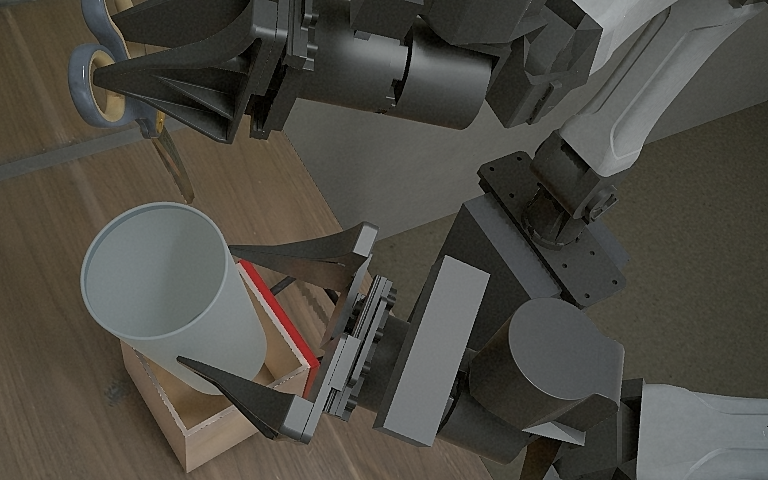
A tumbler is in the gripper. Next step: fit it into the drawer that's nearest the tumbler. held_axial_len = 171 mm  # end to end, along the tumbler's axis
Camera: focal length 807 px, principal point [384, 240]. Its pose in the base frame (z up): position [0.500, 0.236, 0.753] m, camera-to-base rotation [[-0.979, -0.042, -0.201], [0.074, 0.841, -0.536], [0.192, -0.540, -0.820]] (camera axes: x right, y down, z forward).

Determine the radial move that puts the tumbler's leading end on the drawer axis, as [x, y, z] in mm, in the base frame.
[6.1, -9.9, 0.0]

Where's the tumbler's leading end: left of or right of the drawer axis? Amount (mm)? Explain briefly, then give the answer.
Lower end at [221, 350], drawer at [213, 345]
Gap along the axis ≈ 11.8 mm
Pushed straight in, it lands at [221, 356]
Its miss has a component of 7.9 px right
Scale that way ≈ 1.27 px/mm
Offset = 7.9 / 1.27 = 6.2 mm
=> Right, 6.2 mm

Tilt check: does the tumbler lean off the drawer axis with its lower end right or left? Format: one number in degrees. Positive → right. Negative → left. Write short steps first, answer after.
Lower end at [221, 350]
50 mm back along its center line: [205, 330]
If it were straight, that would be at [223, 321]
The difference has a component of 17.4 px left
At about 1.39 px/mm, that's 17.4 / 1.39 = 12.5 mm
Its back end leans asin(12.5 / 50) = 14° that way, so its lower end points right
=> +14

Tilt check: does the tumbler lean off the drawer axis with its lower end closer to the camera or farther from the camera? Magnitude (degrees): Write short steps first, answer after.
Lower end at [221, 350]
50 mm back along its center line: [205, 330]
If it were straight, that would be at [223, 321]
The difference has a component of 8.7 px closer to the camera
At about 1.23 px/mm, that's 8.7 / 1.23 = 7.1 mm
Its back end leans asin(7.1 / 50) = 8° that way, so its lower end points farther from the camera
=> Farther, 8°

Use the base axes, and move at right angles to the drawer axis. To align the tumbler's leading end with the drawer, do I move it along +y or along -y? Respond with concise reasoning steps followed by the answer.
Move right ≈ -6.2 mm, along [-1.00, 0.01, 0.00]
Move farther from the camera ≈ 9.8 mm, along [-0.01, -1.00, 0.00]
y: -6.2 × 0.01 + 9.8 × -1.0 = -9.9 mm
=> -y

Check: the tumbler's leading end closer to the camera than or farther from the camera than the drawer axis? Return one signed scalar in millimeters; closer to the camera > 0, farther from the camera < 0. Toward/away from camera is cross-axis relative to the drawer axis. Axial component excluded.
+9.8

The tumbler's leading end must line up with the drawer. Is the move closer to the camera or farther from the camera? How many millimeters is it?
Farther, 9.8 mm

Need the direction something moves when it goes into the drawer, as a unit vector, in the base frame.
[0.00, 0.00, -1.00]

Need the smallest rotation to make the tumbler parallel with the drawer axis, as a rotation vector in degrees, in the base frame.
[8, -15, 0]

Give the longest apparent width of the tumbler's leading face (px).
94 px

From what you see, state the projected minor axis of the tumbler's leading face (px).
84 px

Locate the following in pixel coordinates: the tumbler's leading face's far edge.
[222, 307]

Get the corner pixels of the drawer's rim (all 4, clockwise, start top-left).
[123, 323], [237, 269], [302, 365], [187, 430]

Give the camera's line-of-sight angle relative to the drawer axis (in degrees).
25°

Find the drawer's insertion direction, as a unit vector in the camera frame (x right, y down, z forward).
[-0.19, 0.54, 0.82]

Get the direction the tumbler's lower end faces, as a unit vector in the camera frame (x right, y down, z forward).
[0.05, 0.41, 0.91]

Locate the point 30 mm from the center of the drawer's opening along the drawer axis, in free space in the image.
[214, 328]

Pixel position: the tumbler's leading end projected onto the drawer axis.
[214, 338]

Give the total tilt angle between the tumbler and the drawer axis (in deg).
17°
